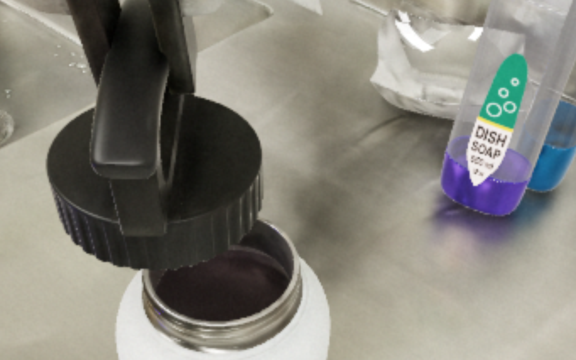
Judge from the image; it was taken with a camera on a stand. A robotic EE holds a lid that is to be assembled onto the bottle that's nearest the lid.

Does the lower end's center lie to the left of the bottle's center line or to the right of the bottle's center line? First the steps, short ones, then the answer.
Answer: Lower end at (164, 197), bottle at (223, 262)
Gap along the axis ≈ 31.3 mm
Pushed straight on, it lands at (173, 255)
Its miss has a component of 48.8 px to the left
Scale that way ≈ 2.66 px/mm
Offset = 48.8 / 2.66 = 18.3 mm
Final answer: Left

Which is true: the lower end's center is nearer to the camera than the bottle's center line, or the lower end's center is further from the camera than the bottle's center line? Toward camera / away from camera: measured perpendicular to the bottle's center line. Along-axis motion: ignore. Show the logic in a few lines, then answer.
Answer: Lower end at (164, 197), bottle at (223, 262)
Gap along the axis ≈ 31.3 mm
Pushed straight on, it lands at (173, 255)
Its miss has a component of 12.5 px further from the camera
Scale that way ≈ 1.93 px/mm
Offset = 12.5 / 1.93 = 6.5 mm
Final answer: Further
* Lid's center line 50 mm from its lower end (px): (146, 75)
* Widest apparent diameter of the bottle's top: 156 px
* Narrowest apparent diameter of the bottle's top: 115 px
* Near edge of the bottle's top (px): (231, 325)
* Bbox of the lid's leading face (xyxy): [59, 136, 262, 271]
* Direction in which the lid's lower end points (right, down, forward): [-0.12, 0.68, 0.72]
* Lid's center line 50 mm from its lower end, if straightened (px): (147, 74)
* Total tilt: 0°
